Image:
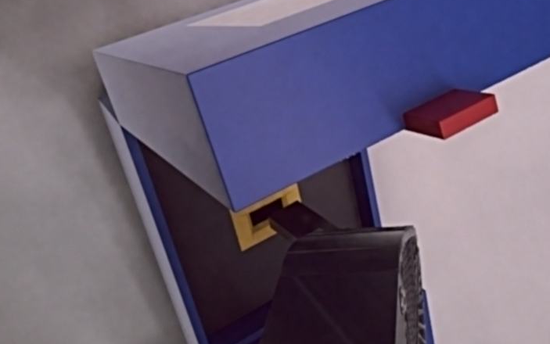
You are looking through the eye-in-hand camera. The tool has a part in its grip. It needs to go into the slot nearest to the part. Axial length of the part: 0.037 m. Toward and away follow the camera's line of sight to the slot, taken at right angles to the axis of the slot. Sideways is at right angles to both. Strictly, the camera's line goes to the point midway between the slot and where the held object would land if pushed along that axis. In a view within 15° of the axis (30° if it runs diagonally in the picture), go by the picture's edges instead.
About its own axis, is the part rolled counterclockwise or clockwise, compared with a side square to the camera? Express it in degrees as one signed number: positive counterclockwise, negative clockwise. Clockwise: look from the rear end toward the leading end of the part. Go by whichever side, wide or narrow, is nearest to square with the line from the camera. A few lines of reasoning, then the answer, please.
Across its leading end, its midline runs from [268, 222] to [298, 205]
Square to the camera, that would run from [273, 229] to [293, 198]
So it's rolled about 35° clockwise
Answer: -35
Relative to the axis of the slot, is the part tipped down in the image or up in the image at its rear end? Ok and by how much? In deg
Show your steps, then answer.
Leading end at [283, 213]
10 mm back along its center line: [301, 225]
If it were straight, that would be at [299, 227]
The difference has a component of 2.9 px up in the image
At about 3.36 px/mm, that's 2.9 / 3.36 = 0.9 mm
Its rear end leans asin(0.9 / 10) = 5° that way, so its leading end points down in the image
Answer: up, 5 deg
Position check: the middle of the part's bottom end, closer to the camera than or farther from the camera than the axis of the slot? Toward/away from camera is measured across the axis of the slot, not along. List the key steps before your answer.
Leading end at [283, 213], slot at [268, 213]
Gap along the axis ≈ 18.2 mm
Pushed straight in, it lands at [259, 191]
Its miss has a component of 22.0 px closer to the camera
Scale that way ≈ 2.34 px/mm
Offset = 22.0 / 2.34 = 9.4 mm
Answer: closer
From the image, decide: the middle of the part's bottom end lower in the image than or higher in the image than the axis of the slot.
higher
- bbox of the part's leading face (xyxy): [267, 199, 299, 227]
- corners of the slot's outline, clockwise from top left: [247, 213], [284, 195], [289, 213], [252, 232]
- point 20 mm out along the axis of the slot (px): [296, 239]
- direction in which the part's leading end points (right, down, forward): [-0.58, -0.19, 0.79]
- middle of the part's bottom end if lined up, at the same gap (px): [293, 237]
